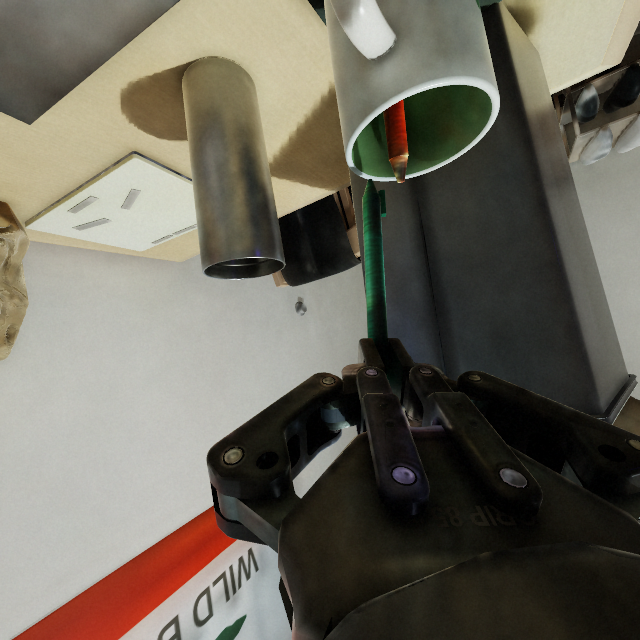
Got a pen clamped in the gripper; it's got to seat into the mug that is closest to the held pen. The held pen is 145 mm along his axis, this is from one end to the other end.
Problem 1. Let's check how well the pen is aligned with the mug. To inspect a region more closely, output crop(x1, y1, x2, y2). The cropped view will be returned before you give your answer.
crop(240, 30, 570, 360)
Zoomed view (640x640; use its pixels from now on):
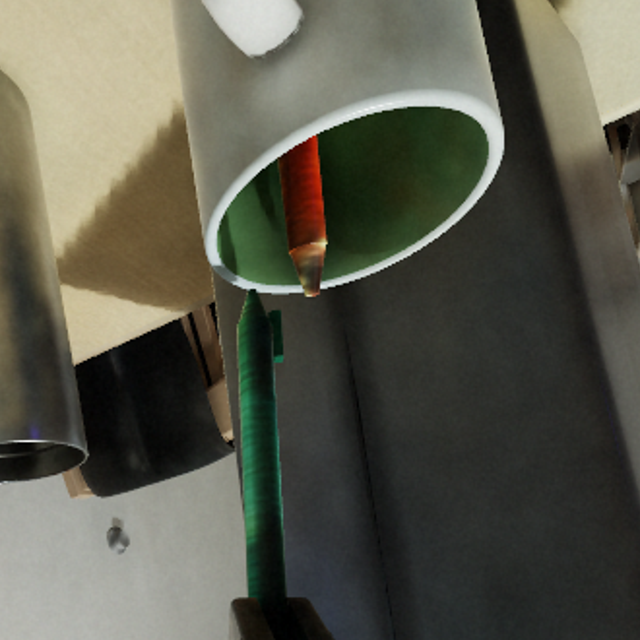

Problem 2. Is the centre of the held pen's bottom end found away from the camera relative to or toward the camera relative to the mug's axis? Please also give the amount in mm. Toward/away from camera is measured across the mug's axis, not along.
14.9 mm away

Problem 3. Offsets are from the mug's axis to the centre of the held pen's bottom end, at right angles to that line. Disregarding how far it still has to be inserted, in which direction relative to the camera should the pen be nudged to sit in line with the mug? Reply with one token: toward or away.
toward

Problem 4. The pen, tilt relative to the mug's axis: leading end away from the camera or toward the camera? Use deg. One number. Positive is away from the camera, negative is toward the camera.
13.0

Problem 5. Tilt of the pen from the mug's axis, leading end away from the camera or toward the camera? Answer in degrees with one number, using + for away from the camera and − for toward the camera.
13.0

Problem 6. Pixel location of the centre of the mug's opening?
(344, 218)

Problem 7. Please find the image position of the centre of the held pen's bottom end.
(252, 291)

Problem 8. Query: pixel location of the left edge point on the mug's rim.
(218, 260)

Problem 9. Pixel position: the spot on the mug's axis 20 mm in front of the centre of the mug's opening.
(355, 281)

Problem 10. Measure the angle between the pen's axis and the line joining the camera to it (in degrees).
51.1

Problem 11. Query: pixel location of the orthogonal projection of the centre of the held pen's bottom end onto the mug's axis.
(347, 236)

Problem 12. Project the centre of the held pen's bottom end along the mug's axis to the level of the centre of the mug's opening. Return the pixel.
(249, 275)
